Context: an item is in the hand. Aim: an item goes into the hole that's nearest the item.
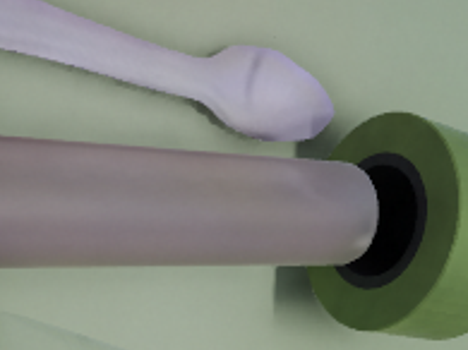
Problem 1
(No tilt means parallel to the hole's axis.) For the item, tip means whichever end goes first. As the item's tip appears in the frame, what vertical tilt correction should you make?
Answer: Tip tilted down
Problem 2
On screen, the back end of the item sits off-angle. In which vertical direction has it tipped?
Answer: Down
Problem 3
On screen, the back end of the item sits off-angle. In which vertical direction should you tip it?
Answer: Up
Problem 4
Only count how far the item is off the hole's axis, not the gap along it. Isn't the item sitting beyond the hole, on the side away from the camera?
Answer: No
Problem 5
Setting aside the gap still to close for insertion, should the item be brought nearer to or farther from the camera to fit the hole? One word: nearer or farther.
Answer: farther
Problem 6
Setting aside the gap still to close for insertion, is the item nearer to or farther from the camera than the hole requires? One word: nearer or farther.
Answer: nearer
